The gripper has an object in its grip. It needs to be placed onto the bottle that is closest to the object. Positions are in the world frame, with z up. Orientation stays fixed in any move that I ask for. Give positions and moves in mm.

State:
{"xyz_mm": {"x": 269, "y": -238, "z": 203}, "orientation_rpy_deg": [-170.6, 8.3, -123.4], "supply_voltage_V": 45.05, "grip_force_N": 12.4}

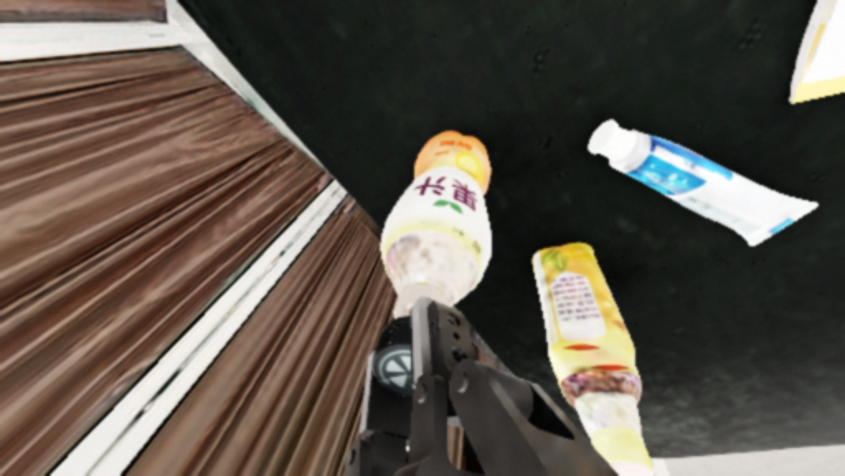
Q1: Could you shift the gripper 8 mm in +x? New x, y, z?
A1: {"x": 277, "y": -238, "z": 203}
